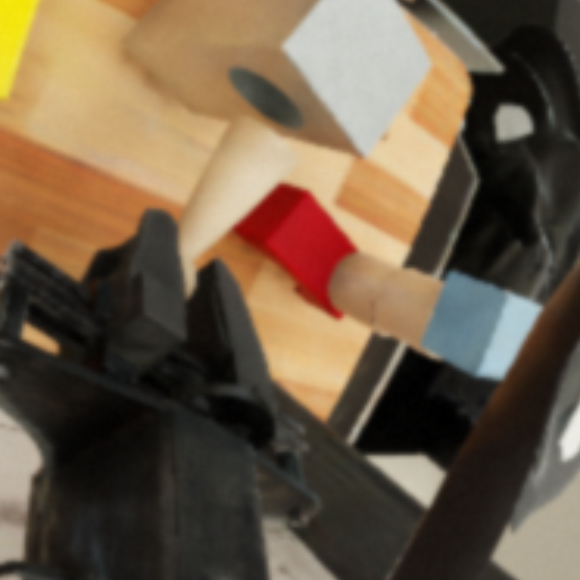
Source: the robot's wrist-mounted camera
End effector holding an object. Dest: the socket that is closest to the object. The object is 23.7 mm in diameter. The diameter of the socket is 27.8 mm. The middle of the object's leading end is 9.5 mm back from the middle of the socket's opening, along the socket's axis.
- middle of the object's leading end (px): (266, 139)
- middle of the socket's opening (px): (265, 99)
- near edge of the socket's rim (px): (275, 85)
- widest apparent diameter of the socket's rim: 93 px
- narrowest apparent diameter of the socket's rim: 31 px
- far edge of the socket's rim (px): (257, 110)
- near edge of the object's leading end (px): (274, 131)
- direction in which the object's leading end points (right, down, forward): [0.61, -0.79, 0.05]
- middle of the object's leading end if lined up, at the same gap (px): (246, 122)
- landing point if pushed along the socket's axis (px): (284, 116)
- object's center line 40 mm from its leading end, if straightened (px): (182, 246)
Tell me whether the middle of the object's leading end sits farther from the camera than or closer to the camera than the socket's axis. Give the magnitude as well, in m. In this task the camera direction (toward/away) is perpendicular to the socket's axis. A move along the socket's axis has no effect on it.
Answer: Can't tell exactly from this view: somewhere between 0.003 m closer and 0.009 m farther. A closer look or another angle would help.
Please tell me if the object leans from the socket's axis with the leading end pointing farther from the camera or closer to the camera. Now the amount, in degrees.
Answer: closer, 1 degree
